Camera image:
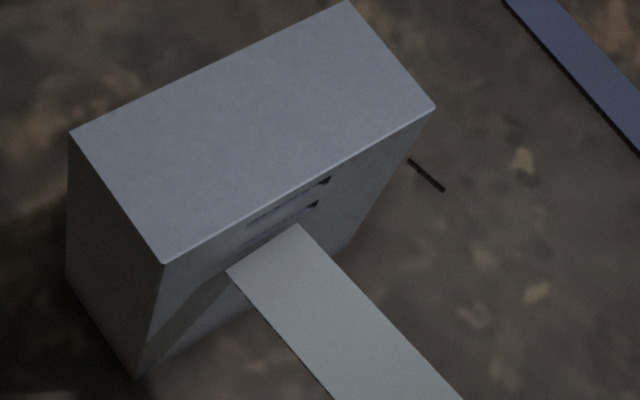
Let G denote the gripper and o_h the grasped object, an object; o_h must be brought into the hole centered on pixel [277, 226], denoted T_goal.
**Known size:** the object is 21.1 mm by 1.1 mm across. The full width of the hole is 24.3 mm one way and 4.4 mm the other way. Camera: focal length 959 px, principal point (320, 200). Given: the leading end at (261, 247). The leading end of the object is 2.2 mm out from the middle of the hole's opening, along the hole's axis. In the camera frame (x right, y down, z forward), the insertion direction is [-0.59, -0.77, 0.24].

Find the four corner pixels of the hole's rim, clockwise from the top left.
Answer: (237, 247), (319, 198), (315, 206), (234, 255)
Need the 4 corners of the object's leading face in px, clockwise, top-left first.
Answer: (224, 270), (296, 222), (296, 224), (225, 273)
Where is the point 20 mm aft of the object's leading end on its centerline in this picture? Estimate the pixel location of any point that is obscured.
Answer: (314, 306)
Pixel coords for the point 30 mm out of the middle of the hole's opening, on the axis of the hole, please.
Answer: (354, 328)
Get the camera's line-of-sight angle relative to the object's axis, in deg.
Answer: 62
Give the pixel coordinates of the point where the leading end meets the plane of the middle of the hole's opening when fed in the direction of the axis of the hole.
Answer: (255, 239)
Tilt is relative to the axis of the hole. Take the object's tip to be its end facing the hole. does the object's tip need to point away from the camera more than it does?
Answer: no
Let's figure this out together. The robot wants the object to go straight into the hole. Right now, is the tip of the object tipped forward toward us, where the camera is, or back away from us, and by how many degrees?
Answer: Back away from us, 15 degrees.
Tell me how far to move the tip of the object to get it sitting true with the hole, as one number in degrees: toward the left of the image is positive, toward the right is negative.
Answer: -5°
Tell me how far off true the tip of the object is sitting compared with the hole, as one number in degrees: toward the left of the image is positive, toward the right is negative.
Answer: 5°
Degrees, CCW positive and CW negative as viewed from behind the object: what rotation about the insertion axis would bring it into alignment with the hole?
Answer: -8°
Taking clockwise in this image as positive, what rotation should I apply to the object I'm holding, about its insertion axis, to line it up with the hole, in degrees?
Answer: +8°
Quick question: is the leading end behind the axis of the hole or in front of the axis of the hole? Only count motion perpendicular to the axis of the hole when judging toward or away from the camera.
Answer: In front
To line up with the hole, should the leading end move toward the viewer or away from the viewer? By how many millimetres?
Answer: 2.2 mm away
